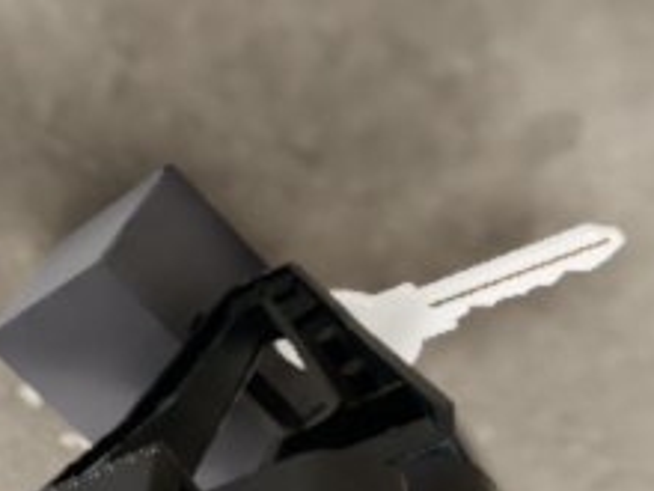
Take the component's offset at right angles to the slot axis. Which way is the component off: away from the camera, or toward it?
away

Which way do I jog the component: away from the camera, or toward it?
toward

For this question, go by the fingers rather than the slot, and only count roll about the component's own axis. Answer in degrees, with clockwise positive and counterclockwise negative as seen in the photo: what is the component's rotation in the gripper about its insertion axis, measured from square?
-15.2°

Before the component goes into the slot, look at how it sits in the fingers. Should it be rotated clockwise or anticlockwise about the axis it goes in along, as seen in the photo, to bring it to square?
It should be rotated clockwise.

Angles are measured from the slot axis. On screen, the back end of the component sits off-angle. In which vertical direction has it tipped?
Down

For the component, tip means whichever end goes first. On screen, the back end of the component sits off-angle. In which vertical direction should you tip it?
Up

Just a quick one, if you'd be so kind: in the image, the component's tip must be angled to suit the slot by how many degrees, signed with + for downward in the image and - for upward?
+3.4°

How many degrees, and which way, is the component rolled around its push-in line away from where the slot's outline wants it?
17.1° counterclockwise.

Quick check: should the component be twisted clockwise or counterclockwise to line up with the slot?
clockwise

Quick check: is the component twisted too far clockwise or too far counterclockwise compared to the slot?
counterclockwise
